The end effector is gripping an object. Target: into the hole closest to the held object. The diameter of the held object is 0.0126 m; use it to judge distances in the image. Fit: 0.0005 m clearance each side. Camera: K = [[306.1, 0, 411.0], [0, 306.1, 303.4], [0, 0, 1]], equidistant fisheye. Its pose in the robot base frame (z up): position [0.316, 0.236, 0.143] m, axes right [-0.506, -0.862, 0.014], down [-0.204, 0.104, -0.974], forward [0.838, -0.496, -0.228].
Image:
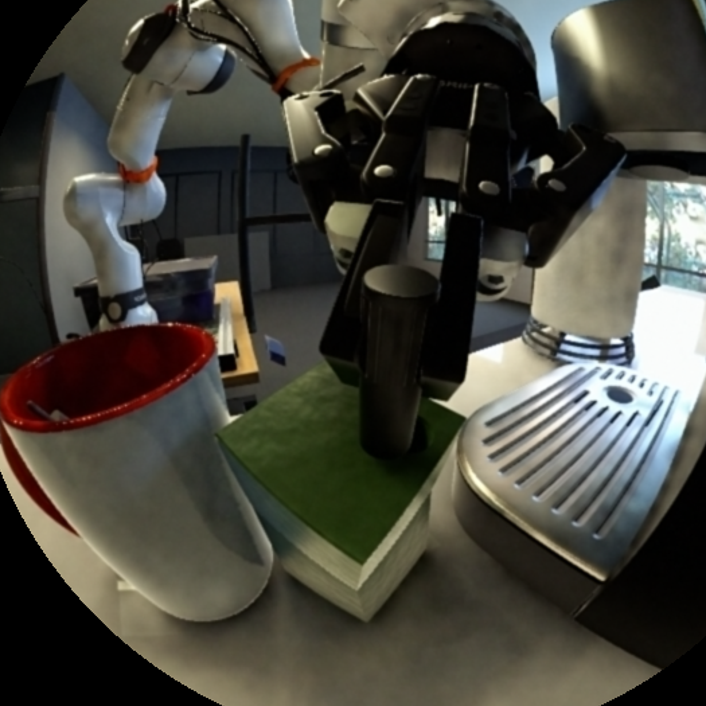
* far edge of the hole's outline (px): (412, 413)
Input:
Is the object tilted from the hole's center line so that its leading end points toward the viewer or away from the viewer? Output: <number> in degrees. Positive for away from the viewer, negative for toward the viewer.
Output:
0.7
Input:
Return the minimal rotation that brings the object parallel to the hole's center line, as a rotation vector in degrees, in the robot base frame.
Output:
[3, -1, 1]
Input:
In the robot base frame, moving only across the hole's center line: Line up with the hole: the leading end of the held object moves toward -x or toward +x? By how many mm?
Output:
1.7 mm +x
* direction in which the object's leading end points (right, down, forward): [-0.11, 0.87, 0.48]
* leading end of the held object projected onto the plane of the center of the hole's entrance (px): (383, 446)
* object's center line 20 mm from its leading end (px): (391, 380)
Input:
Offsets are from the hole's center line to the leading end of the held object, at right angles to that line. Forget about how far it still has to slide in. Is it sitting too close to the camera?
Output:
Yes
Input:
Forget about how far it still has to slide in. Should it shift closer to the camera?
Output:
No
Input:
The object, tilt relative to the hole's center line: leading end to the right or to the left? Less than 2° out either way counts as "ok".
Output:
right
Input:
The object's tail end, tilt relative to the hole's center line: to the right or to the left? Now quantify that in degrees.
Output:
3.2° left
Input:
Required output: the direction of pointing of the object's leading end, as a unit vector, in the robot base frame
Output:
[0.29, -0.05, -0.96]
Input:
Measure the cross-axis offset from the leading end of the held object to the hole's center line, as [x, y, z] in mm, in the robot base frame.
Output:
[1.7, -8.0, 0.6]
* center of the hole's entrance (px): (408, 432)
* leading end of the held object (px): (385, 438)
